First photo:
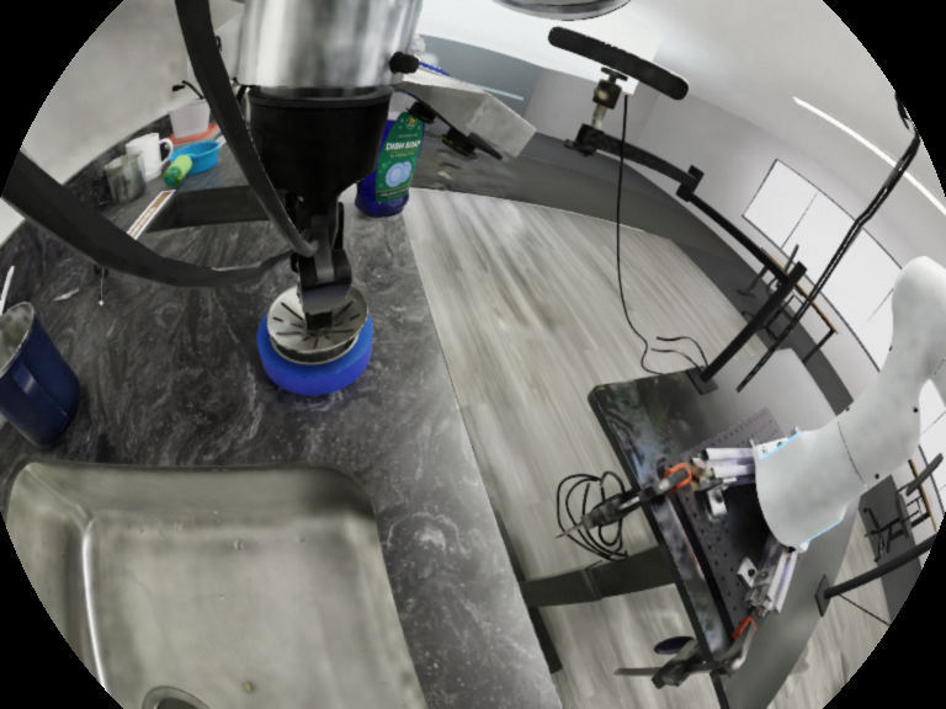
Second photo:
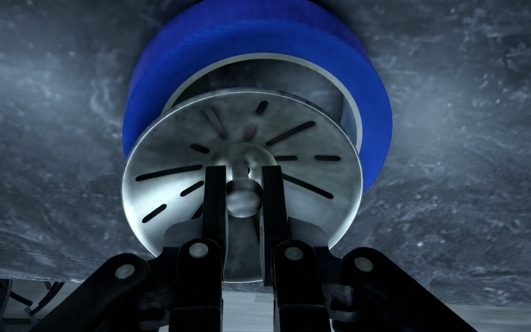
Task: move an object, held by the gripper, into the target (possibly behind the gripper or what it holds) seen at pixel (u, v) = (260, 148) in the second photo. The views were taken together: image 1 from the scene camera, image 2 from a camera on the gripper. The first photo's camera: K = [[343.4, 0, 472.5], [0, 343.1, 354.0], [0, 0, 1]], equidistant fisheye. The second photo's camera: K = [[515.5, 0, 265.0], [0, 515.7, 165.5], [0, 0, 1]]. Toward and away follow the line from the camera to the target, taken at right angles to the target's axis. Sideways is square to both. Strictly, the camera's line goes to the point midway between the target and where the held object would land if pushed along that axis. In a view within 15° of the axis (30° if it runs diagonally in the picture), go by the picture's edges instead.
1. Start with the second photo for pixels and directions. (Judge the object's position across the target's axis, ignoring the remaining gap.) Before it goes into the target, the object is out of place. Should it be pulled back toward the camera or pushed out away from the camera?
Pulled back

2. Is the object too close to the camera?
No.

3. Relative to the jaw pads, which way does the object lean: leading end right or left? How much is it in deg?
Left, 2.0 deg

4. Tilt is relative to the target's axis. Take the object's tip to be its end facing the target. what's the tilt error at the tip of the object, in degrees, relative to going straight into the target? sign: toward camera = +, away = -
-3.9°

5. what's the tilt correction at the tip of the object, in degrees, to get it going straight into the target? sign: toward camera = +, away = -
+3.9°

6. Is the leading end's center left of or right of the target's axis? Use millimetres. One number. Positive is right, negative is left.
-8

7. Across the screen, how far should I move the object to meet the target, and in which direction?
8 mm to the right
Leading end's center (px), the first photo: x=319, y=326
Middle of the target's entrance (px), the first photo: x=314, y=328
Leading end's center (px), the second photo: x=242, y=170
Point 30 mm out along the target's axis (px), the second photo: x=267, y=199
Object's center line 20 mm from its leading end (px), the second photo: x=245, y=203
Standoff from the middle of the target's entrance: 9 mm
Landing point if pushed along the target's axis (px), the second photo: x=241, y=156
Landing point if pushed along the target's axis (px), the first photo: x=319, y=333
